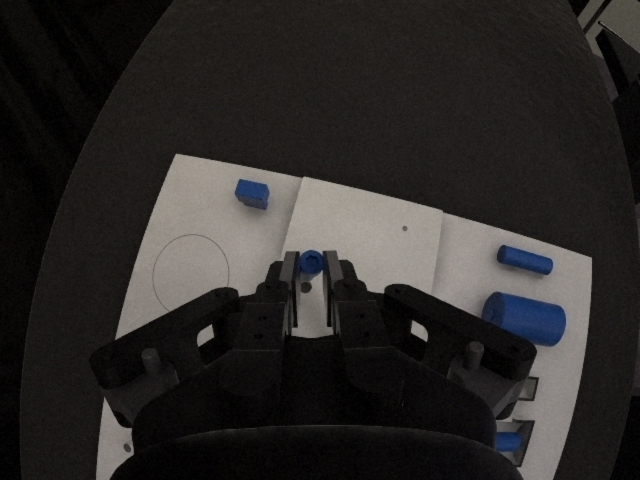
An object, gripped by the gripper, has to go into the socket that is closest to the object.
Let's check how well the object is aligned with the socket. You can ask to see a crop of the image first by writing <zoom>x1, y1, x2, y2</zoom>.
<zoom>240, 230, 340, 330</zoom>
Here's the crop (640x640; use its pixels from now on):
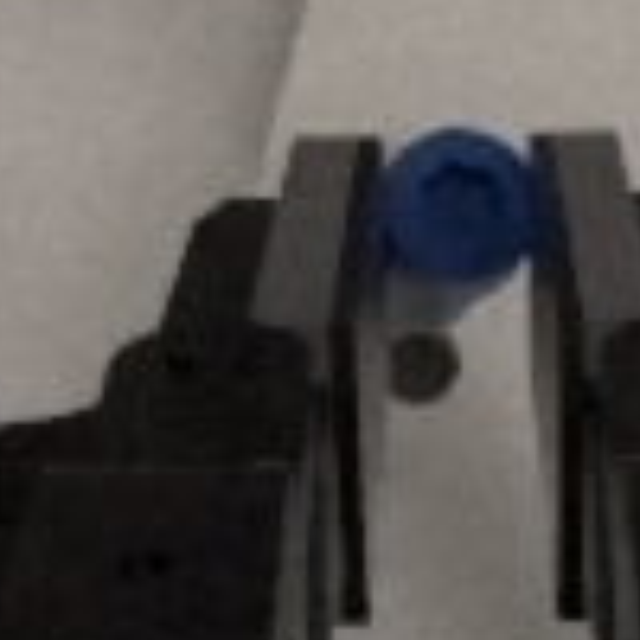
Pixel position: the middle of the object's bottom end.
(433, 286)
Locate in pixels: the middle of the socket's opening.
(415, 360)
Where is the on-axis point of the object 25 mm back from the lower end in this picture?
(458, 209)
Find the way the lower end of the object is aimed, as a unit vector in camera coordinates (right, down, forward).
[-0.11, 0.34, 0.93]
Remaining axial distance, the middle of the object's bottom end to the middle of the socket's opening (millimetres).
Hard to tell when looking along the axis: roughly 24 to 46 mm. A side view would help.
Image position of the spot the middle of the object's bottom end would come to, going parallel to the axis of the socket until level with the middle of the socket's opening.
(440, 325)
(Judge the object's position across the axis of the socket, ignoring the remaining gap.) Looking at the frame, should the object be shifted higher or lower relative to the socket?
Lower
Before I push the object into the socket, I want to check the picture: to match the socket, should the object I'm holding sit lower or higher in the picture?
lower
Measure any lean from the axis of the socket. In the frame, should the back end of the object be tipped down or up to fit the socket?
down
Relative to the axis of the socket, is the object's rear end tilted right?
yes
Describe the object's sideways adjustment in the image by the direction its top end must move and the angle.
Left, 6°
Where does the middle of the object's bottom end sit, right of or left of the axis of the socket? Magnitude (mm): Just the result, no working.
right, 2.5 mm
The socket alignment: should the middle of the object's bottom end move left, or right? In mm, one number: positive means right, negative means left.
-2.5
